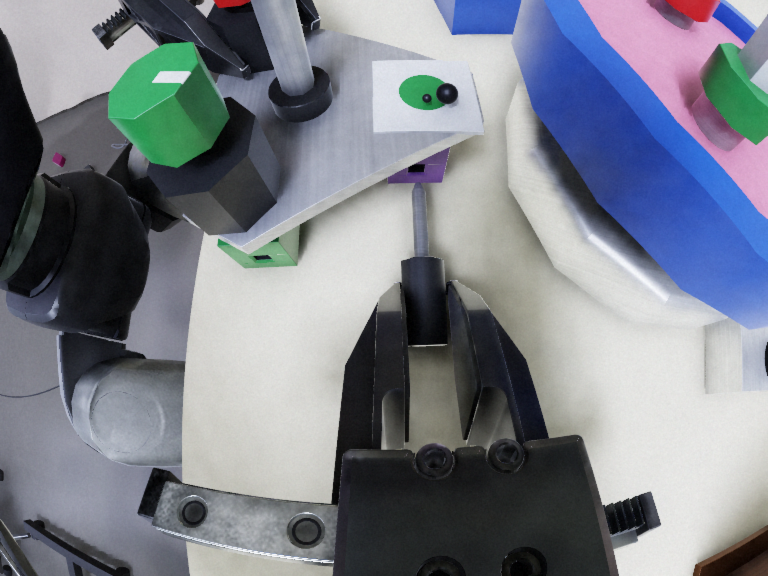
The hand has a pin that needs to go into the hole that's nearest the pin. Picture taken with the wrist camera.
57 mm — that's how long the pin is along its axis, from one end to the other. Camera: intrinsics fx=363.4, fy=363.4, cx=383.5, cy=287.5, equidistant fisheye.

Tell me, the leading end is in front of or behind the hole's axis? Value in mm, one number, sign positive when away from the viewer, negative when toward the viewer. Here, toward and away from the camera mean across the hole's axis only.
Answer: -4.0
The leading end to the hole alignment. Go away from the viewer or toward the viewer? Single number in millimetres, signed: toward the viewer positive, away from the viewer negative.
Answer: -4.0
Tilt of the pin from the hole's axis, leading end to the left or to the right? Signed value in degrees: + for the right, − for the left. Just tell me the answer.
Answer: 1
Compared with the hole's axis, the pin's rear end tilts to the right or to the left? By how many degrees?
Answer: left, 1 degree
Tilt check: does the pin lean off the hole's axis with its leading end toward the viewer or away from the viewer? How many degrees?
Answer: toward, 4 degrees
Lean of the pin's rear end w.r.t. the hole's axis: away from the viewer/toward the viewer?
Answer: away
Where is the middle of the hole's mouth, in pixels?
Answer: (416, 169)
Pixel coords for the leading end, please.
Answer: (417, 182)
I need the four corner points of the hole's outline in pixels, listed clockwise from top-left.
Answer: (408, 165), (425, 164), (424, 173), (408, 174)
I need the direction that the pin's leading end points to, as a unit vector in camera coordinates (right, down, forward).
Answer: [-0.02, -0.98, 0.18]
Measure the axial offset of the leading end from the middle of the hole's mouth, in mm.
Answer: 8.4 mm
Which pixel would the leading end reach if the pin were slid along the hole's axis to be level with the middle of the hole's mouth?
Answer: (416, 163)
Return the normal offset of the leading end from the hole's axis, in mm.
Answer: 4.0 mm
